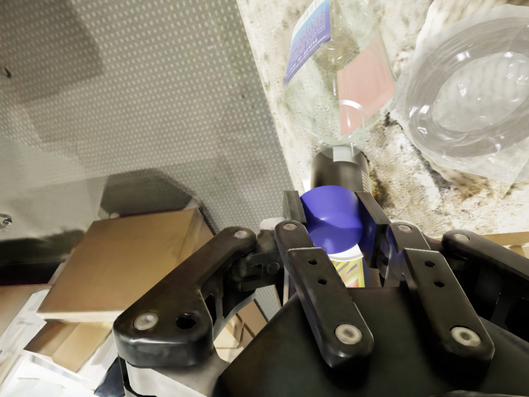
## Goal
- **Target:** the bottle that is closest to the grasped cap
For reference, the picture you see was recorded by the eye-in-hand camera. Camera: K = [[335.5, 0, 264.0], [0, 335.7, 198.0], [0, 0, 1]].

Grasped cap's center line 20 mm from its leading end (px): (331, 239)
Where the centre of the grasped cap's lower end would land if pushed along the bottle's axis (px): (325, 163)
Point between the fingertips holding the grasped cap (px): (324, 208)
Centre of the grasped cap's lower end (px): (326, 206)
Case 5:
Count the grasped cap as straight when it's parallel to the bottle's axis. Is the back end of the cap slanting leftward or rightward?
It slants rightward.
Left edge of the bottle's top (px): (317, 142)
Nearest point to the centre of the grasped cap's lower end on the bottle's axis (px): (344, 184)
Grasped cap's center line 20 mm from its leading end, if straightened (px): (326, 238)
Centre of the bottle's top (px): (341, 141)
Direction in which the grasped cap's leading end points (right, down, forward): [0.00, -0.74, 0.67]
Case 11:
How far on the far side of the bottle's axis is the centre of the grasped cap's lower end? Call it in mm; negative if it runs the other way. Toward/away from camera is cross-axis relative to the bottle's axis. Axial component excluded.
14.9
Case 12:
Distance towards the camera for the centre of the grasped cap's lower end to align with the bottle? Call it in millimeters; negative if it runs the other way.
14.9
